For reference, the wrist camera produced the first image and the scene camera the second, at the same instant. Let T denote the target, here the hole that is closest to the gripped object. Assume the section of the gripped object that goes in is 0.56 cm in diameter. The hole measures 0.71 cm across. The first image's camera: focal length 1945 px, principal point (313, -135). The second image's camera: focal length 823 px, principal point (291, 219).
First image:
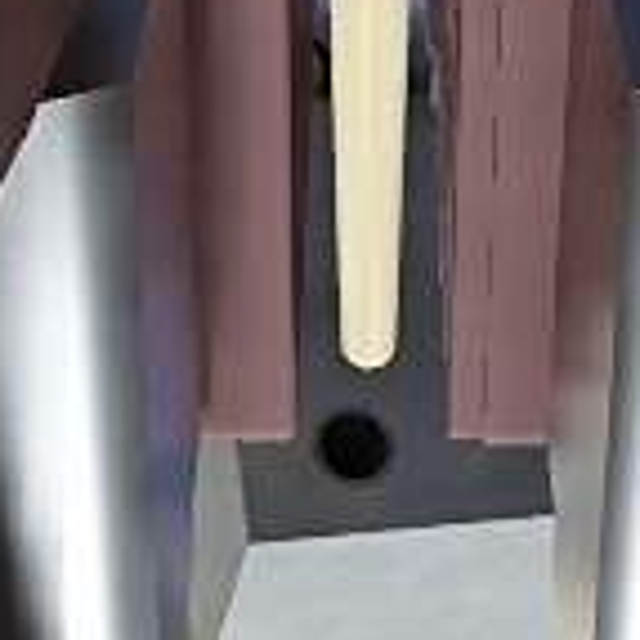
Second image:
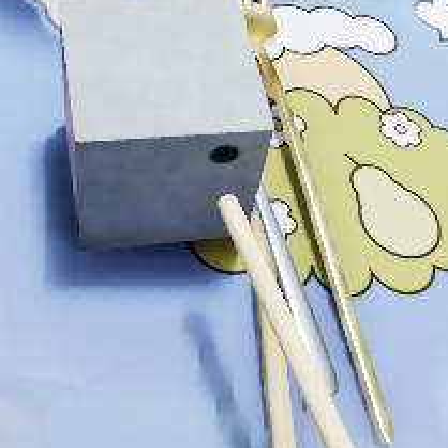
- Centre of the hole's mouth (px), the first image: (354, 446)
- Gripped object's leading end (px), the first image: (368, 345)
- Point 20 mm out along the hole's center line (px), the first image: (387, 359)
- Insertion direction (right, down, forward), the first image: [-0.14, 0.64, 0.76]
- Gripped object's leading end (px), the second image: (225, 199)
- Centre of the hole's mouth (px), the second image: (224, 154)
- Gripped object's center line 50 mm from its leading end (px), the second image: (301, 365)
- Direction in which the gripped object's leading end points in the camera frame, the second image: [-0.39, -0.78, 0.48]
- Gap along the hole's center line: 10.2 mm
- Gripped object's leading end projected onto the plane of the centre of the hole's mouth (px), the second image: (218, 168)
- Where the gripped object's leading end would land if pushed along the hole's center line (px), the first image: (352, 389)
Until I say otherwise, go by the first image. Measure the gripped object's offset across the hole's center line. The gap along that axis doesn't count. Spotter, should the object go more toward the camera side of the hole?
Yes
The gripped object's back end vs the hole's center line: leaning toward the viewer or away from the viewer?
Toward
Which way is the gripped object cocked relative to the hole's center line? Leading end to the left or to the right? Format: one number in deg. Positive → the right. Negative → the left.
8
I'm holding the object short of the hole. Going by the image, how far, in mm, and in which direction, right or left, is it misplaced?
2.2 mm, left
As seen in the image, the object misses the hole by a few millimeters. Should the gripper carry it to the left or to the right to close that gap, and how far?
To the right, 2.2 mm
